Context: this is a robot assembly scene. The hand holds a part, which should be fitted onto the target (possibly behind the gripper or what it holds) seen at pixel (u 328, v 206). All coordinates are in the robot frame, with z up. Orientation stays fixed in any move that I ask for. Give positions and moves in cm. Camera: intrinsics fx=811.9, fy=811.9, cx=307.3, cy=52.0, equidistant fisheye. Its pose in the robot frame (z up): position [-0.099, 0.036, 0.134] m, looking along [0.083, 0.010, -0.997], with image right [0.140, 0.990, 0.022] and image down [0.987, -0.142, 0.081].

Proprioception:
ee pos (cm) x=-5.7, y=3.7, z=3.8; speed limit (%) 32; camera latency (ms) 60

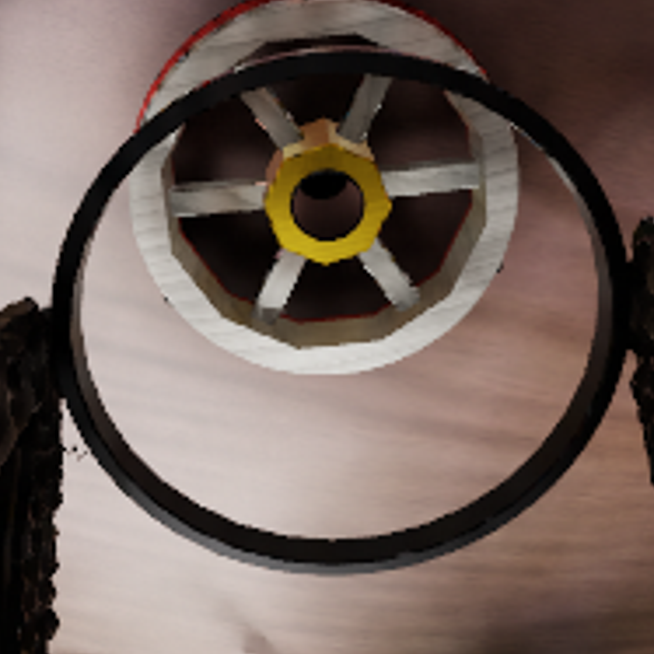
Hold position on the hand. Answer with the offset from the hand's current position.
x=0.0, y=0.0, z=0.0
